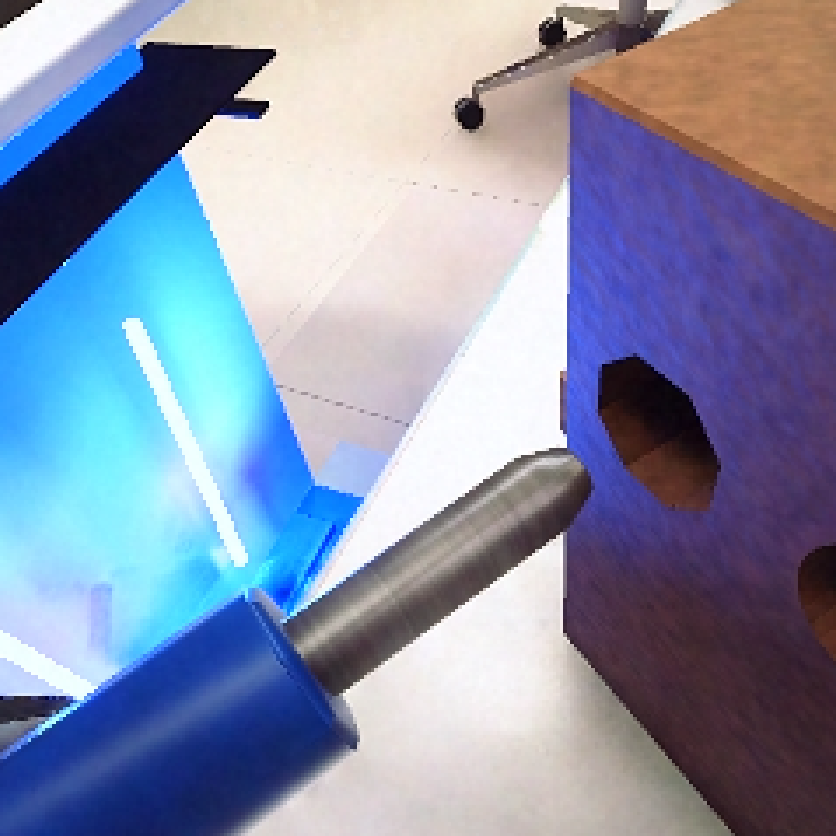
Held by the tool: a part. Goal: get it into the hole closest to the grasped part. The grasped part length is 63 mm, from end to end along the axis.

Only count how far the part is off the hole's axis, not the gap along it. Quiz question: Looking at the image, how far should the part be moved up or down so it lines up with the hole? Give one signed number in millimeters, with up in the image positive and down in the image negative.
-1.2 mm

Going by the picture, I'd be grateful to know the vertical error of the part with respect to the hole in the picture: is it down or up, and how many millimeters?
Up, 1.2 mm

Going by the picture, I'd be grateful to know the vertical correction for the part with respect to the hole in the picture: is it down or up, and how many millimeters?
Down, 1.2 mm

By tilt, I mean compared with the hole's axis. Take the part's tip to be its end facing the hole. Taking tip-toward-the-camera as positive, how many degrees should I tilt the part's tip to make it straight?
-6 degrees

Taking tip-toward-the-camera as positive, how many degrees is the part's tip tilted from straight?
6 degrees

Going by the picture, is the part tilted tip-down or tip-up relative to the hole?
tip-up

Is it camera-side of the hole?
Yes.

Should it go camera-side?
No.
